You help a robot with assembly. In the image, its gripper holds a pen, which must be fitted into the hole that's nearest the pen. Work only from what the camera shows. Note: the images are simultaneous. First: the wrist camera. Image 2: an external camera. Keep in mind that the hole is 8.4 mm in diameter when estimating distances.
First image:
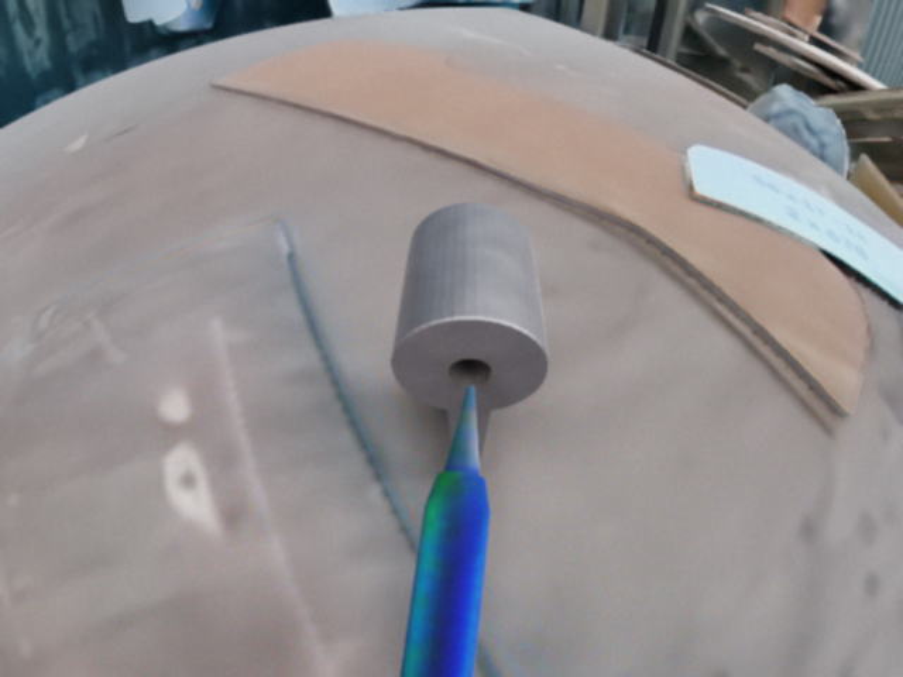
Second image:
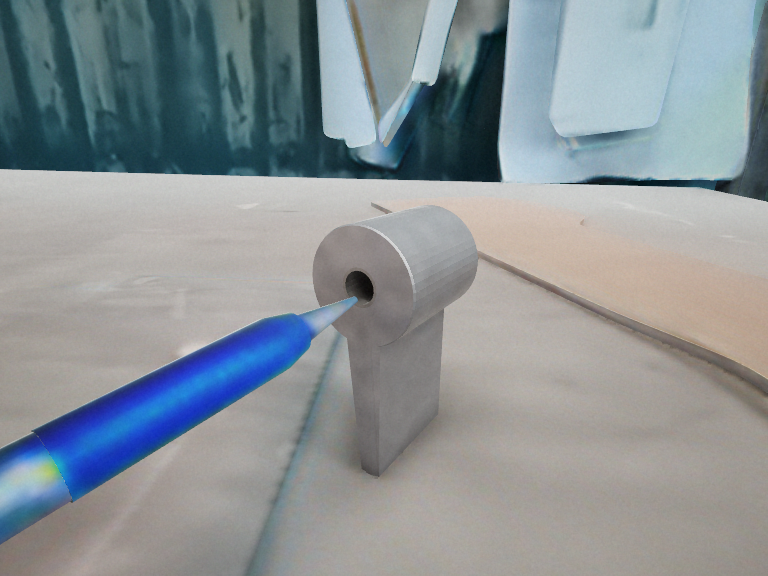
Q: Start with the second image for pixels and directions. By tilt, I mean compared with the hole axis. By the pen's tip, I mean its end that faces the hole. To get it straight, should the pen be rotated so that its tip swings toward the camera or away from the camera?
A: Away from the camera

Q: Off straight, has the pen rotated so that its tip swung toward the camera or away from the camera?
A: Toward the camera

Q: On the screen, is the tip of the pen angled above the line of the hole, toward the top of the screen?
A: Yes

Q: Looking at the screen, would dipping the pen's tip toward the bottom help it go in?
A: Yes

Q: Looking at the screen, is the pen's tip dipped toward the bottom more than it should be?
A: No

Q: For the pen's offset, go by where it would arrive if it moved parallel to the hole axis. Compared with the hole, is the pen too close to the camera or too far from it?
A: Too far

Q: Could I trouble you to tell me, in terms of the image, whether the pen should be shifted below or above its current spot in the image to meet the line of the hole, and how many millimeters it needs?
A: Above, 2.1 mm

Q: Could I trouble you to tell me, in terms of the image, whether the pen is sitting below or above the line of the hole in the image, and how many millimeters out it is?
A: Below, 2.1 mm

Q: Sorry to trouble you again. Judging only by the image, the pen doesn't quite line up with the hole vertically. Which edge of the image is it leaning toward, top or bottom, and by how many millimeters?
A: Bottom, 2.1 mm
